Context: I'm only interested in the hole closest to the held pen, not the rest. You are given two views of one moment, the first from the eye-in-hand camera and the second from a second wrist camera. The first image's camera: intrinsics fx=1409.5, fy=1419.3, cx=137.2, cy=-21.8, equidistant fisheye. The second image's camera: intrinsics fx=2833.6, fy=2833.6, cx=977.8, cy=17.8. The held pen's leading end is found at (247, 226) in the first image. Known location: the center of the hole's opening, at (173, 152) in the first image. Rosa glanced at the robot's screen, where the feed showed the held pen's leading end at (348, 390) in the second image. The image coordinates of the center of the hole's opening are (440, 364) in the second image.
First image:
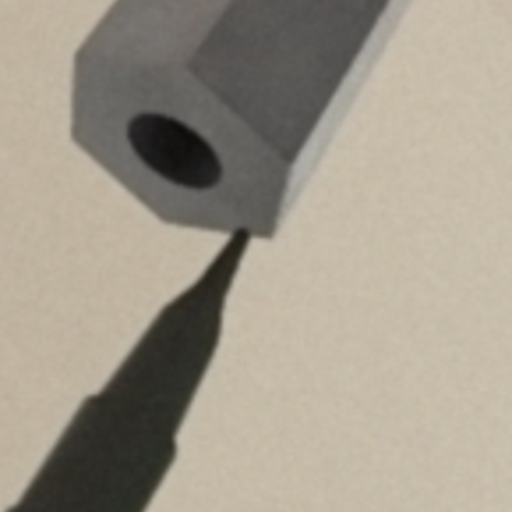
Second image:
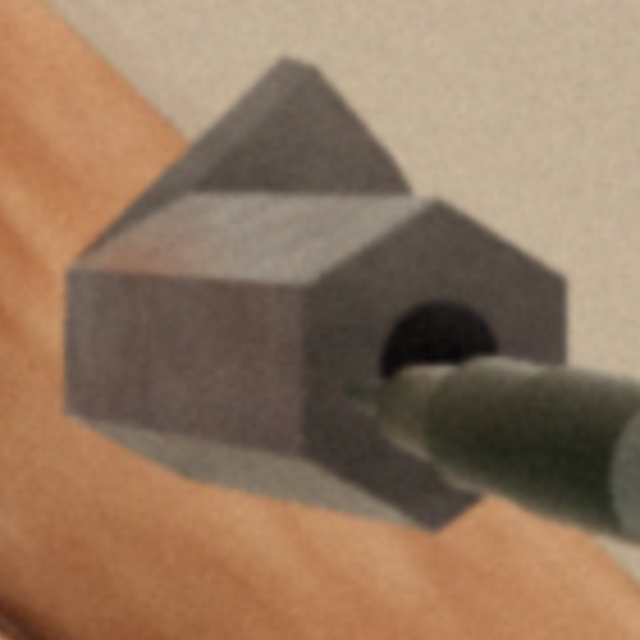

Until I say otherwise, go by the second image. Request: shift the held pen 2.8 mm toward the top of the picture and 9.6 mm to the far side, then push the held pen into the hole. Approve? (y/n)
No. Swing the held pen's tail end 2.4 degrees toward the top of the picture, pivoting on its leading end. Then make that move, and slide it straight in.
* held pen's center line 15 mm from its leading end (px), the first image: (172, 354)
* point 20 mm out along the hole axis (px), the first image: (63, 314)
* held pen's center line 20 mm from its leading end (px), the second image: (466, 419)
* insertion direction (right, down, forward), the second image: [-0.61, 0.04, 0.79]
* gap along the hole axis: 4.4 mm
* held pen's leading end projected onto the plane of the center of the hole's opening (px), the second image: (323, 387)
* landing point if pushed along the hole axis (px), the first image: (269, 190)
